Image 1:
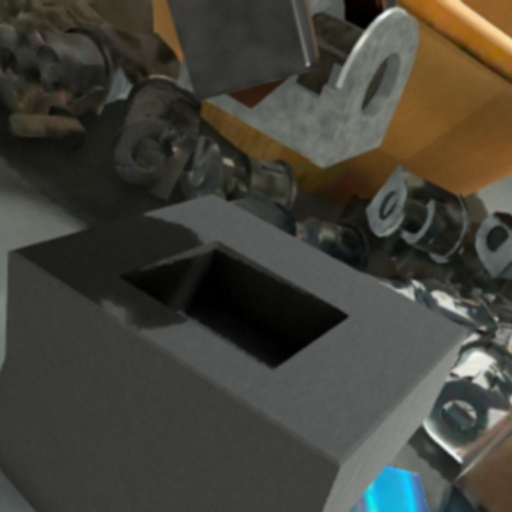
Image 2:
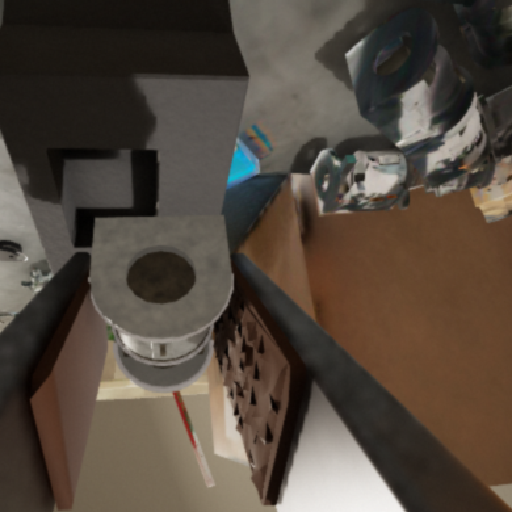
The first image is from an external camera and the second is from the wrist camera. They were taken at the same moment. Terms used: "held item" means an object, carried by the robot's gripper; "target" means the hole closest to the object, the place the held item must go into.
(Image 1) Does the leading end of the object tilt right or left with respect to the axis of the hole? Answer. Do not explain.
left
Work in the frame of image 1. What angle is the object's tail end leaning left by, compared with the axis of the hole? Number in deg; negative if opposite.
-4.0
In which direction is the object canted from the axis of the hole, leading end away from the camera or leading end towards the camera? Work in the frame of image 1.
away
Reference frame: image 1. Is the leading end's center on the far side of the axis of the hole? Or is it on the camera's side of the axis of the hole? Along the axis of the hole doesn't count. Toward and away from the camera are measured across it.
far side
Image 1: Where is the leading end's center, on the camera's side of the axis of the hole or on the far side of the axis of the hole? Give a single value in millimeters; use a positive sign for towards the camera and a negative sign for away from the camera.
-18.6
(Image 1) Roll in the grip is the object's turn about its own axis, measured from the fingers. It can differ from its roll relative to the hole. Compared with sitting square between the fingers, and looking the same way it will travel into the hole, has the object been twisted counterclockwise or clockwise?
counterclockwise
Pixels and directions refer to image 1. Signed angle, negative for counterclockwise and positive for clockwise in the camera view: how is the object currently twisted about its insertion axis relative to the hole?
-2.7°
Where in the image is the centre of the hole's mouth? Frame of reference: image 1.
(239, 296)
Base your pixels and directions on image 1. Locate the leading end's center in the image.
(283, 117)
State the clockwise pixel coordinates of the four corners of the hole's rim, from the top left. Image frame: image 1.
(117, 276), (216, 239), (351, 315), (271, 371)
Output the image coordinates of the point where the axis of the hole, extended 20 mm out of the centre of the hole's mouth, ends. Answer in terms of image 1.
(259, 215)
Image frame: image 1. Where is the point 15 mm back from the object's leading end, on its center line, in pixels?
(305, 48)
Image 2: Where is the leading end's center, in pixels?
(161, 266)
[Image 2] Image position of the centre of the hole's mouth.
(110, 205)
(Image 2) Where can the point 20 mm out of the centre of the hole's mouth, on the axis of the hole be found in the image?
(107, 248)
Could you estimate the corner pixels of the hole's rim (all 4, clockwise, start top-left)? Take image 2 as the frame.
(45, 148), (159, 149), (157, 247), (72, 247)
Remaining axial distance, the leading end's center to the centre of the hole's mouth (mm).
35.6 mm
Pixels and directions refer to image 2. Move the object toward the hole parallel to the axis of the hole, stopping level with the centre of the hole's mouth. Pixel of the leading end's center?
(157, 181)
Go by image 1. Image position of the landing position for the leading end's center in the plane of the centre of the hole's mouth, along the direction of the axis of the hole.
(248, 259)
